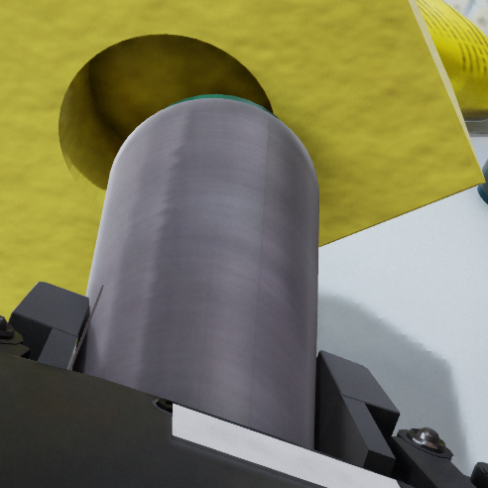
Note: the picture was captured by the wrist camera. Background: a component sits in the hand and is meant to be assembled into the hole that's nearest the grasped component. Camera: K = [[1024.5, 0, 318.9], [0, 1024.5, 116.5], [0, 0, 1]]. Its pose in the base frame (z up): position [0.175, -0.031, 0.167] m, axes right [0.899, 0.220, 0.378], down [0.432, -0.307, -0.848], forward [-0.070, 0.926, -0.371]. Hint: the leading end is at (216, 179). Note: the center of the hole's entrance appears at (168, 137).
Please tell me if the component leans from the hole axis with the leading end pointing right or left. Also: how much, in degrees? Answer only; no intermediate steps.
1° left
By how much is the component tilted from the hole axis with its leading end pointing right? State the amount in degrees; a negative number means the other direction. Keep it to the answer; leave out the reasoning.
-1
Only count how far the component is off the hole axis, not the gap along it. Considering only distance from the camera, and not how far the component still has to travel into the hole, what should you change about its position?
Move it closer to the camera
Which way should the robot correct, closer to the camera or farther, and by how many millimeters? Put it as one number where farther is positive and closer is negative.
-5.0 mm
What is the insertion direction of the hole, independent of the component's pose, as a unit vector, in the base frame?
[-0.25, 0.97, 0.00]
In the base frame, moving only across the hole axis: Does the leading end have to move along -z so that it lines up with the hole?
no
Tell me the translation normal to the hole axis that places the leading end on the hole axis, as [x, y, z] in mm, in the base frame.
[-10.9, -2.9, 3.4]
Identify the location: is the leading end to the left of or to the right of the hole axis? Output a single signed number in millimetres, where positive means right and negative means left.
10.7
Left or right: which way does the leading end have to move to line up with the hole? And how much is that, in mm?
10.7 mm left
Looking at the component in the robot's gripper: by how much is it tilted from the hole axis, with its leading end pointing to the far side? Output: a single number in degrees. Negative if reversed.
6
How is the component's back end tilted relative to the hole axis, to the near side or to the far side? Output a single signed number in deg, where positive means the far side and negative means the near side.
-6
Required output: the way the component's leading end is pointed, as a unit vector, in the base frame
[-0.26, 0.96, -0.10]
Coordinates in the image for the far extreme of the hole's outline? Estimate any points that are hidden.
(148, 229)
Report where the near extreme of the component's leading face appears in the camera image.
(235, 96)
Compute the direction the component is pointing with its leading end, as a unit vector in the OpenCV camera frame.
[-0.05, -0.32, 0.94]
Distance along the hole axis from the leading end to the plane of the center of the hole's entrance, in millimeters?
3.7 mm
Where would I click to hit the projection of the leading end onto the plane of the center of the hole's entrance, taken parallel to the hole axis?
(217, 171)
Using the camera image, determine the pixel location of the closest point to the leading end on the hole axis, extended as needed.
(165, 145)
